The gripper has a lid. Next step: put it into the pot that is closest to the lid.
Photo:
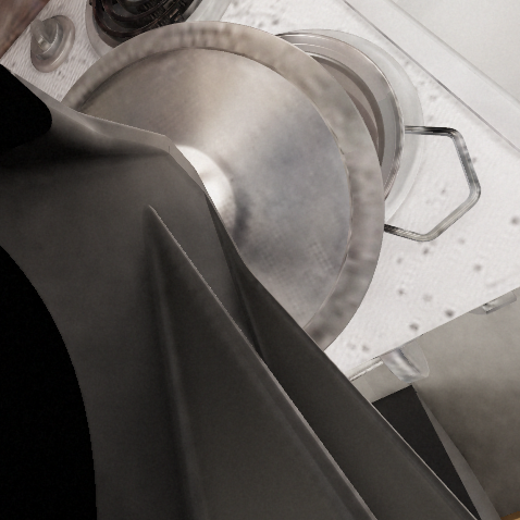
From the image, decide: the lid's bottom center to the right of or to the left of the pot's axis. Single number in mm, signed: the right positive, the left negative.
-8
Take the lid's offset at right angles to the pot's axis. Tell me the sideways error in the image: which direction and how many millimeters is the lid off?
Left, 8 mm
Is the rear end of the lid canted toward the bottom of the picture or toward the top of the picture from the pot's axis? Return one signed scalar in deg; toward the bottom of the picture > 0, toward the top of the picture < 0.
+13
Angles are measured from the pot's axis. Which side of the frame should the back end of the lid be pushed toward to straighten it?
Left
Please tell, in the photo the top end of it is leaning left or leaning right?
right
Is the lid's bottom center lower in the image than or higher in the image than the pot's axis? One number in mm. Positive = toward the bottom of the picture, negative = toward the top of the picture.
+37
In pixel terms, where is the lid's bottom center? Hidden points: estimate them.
[176, 213]
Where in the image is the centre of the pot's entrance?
[258, 147]
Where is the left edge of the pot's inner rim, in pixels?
[158, 165]
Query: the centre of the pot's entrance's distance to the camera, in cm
13.7 cm
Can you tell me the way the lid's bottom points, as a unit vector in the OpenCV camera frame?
[0.31, -0.05, 0.95]
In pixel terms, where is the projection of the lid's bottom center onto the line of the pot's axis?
[204, 74]
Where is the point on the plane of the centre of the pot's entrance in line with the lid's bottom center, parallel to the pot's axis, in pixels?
[242, 238]
